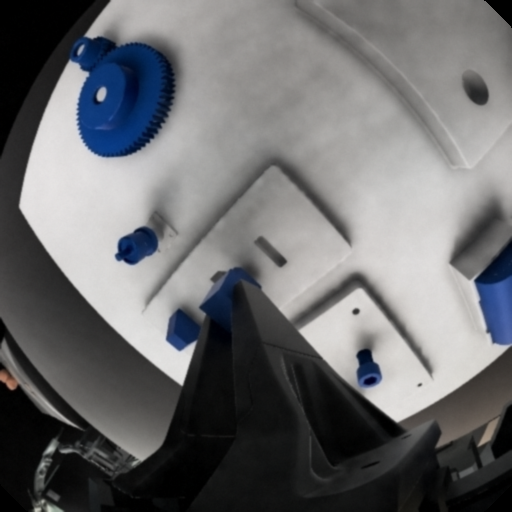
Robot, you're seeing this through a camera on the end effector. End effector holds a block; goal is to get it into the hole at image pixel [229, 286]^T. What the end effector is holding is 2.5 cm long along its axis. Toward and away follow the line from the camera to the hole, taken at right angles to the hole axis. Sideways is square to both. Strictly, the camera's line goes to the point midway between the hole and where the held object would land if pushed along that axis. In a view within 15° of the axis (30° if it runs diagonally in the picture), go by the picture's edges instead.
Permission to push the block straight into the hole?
No. Shift the block 5.5 mm to the left and 8.8 mm away from the viewer. Then slide it straight in.

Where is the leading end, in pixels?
(245, 282)

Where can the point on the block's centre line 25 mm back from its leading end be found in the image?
(231, 317)

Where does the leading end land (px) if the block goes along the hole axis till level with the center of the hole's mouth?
(247, 277)

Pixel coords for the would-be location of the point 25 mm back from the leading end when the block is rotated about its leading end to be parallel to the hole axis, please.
(230, 315)
